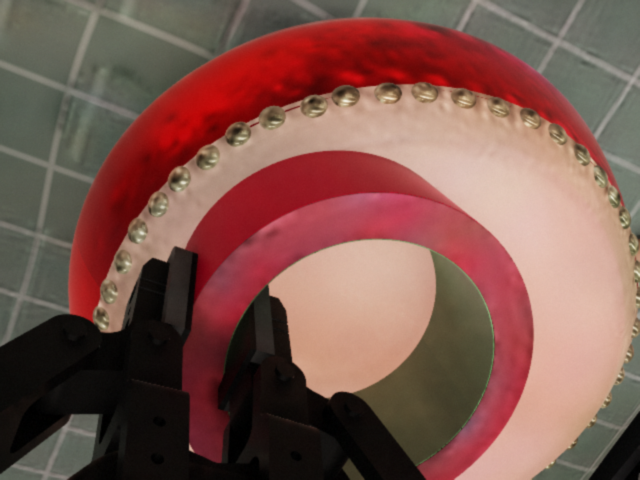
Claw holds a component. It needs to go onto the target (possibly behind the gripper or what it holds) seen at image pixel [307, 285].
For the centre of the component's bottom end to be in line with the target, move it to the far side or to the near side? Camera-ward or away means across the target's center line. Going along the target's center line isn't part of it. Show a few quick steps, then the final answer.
Leading end at (329, 300), target at (307, 285)
Gap along the axis ≈ 9.9 mm
Pushed straight on, it lands at (325, 284)
Its miss has a component of 3.0 px to the far side
Scale that way ≈ 2.44 px/mm
Offset = 3.0 / 2.44 = 1.2 mm
=> near side
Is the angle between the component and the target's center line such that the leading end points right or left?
left
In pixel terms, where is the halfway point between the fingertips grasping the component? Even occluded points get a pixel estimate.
(208, 300)
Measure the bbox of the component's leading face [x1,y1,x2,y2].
[174, 150, 470, 428]
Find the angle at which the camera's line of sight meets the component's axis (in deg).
28°
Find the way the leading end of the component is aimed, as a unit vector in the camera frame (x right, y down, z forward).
[-0.19, -0.35, 0.92]
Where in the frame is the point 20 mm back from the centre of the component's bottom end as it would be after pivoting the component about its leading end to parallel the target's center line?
(338, 334)
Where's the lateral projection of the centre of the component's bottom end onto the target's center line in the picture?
(310, 301)
